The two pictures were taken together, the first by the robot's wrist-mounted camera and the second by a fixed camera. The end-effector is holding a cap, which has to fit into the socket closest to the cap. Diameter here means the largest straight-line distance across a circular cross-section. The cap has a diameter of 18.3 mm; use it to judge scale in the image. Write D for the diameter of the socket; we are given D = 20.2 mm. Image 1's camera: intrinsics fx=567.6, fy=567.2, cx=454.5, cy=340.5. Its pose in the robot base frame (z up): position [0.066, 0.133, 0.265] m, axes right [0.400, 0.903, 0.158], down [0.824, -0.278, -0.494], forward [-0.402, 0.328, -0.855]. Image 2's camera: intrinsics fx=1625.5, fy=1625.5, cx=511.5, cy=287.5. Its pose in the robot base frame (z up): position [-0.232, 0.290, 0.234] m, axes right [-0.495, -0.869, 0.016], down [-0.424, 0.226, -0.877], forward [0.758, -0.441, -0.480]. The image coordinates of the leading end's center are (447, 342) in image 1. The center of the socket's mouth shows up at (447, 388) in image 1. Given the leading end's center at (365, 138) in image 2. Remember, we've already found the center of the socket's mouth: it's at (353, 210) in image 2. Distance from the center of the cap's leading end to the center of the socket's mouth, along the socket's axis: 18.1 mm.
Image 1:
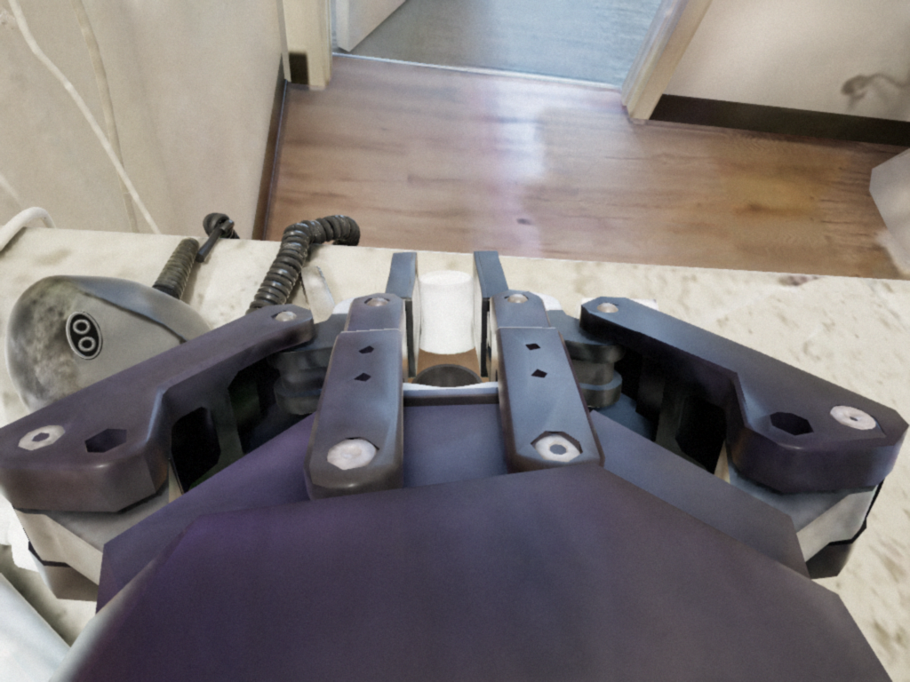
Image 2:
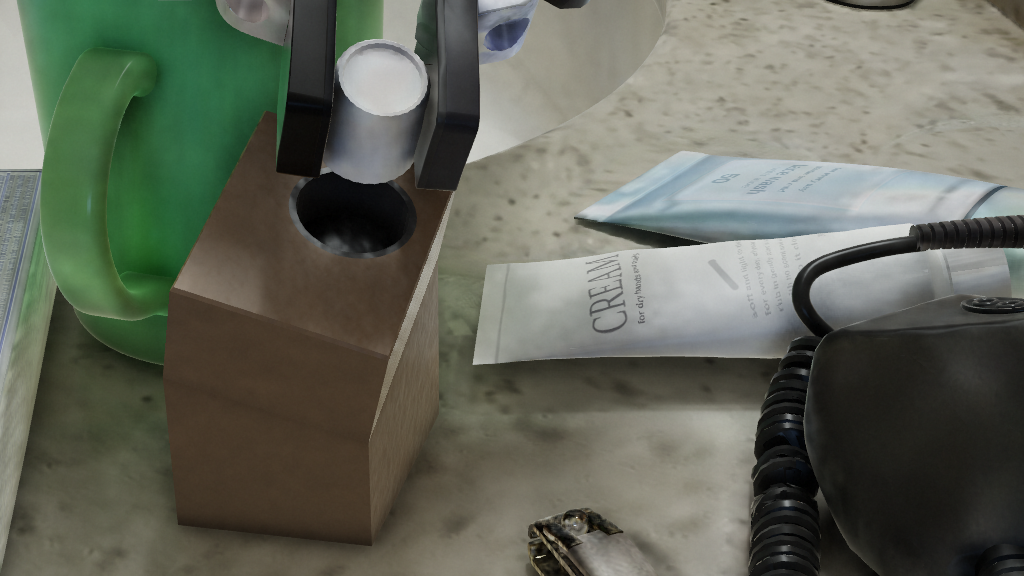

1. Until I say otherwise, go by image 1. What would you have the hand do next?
Tilt the cap's tail end 15.8° towards the camera, pivoting on its leading end. Then guide it straight in.
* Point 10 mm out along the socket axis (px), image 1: (446, 363)
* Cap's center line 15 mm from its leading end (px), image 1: (446, 293)
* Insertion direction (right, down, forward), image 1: [0.01, 0.77, 0.63]
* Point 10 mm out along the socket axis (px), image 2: (360, 171)
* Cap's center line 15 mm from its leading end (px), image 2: (378, 91)
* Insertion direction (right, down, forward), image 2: [-0.21, 0.65, 0.74]
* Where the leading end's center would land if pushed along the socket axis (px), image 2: (351, 211)
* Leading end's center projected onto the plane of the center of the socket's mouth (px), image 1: (448, 387)
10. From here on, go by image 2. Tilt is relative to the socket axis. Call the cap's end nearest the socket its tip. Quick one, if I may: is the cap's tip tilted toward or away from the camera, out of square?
Away
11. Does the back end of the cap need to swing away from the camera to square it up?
Yes
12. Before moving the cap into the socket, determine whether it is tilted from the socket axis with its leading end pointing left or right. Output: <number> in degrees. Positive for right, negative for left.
-2.3
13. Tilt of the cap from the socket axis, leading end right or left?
Left
